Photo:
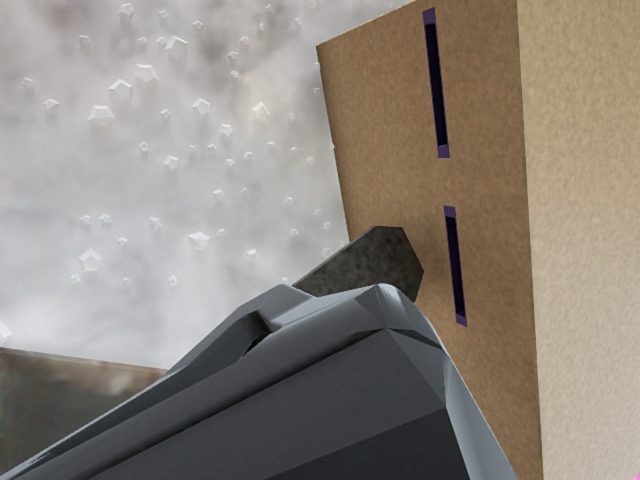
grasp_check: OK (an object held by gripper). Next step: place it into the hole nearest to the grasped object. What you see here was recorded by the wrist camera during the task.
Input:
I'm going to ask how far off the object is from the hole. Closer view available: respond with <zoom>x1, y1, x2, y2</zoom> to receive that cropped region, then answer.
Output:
<zoom>310, 140, 550, 380</zoom>
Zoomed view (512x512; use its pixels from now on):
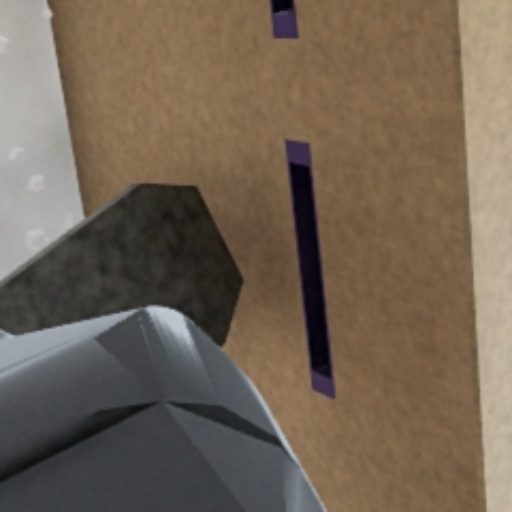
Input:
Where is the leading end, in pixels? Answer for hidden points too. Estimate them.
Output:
(215, 233)
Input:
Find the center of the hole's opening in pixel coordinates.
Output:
(310, 272)
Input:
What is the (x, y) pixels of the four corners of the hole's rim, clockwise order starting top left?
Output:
(289, 162), (309, 166), (331, 379), (311, 370)
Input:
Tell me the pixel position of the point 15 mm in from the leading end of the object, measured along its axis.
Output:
(147, 293)
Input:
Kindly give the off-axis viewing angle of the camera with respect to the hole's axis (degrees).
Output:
53°
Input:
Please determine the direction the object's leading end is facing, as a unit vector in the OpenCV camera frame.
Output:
[0.72, -0.54, 0.44]
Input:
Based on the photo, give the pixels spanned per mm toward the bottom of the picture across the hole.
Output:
7.4
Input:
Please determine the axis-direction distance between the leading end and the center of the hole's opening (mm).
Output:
5.8 mm
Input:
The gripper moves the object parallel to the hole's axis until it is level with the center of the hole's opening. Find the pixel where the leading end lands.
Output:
(247, 222)
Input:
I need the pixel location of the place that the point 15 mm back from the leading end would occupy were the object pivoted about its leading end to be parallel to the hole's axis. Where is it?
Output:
(128, 264)
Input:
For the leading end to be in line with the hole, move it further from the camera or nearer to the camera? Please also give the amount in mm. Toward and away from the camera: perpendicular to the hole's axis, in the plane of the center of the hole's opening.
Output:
nearer, 9.3 mm
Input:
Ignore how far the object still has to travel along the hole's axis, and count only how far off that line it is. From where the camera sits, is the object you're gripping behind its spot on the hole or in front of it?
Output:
Behind
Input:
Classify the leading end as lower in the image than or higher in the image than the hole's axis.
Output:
higher
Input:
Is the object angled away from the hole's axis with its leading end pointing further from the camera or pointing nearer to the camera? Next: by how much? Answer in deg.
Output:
further, 3°
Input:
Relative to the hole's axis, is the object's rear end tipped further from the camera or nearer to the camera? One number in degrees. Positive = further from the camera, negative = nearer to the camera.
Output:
-3
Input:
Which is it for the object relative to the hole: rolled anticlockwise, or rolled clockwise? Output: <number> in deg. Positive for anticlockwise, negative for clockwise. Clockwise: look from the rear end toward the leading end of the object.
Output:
9
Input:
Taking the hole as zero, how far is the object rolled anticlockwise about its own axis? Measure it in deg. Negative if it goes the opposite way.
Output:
9
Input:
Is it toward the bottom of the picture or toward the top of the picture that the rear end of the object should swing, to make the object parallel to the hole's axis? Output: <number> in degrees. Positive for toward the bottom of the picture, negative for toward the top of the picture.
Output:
-18
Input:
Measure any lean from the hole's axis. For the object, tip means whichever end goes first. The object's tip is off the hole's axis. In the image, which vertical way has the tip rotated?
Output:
Up
